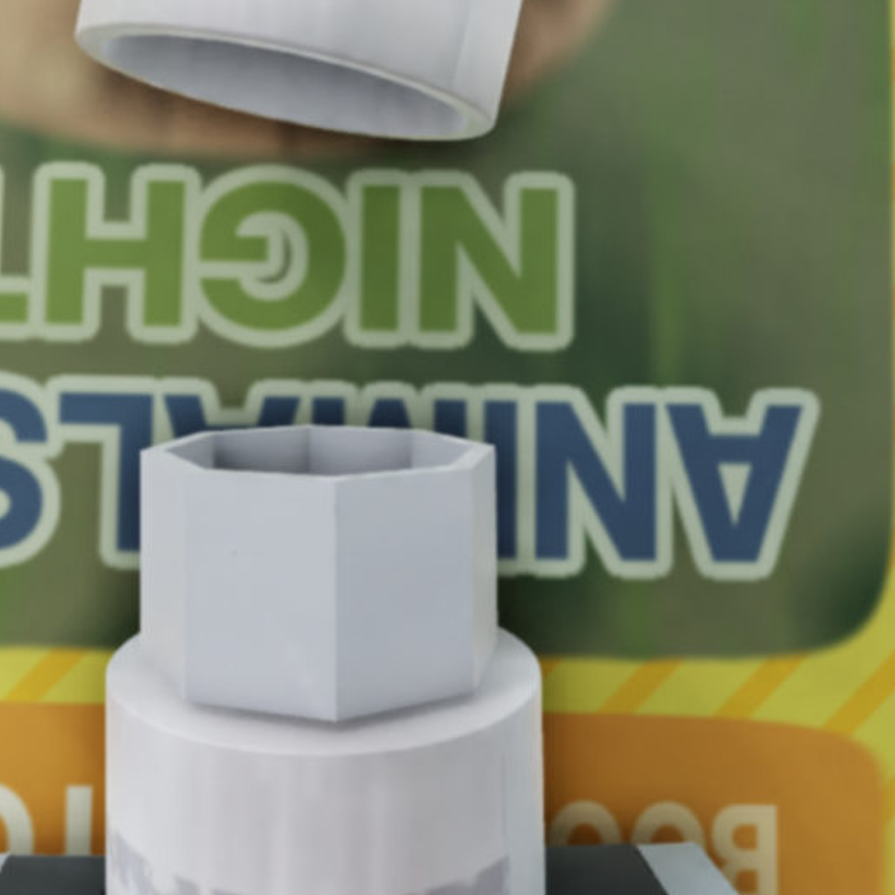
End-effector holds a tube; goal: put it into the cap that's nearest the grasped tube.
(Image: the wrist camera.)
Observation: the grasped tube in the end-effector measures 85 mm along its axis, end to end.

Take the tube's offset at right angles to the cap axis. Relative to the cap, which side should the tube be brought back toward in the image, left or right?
Left
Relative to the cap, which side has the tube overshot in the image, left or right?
Right
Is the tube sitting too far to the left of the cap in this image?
No
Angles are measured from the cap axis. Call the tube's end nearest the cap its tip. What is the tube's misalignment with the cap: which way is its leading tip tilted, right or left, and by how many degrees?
Left, 12 degrees
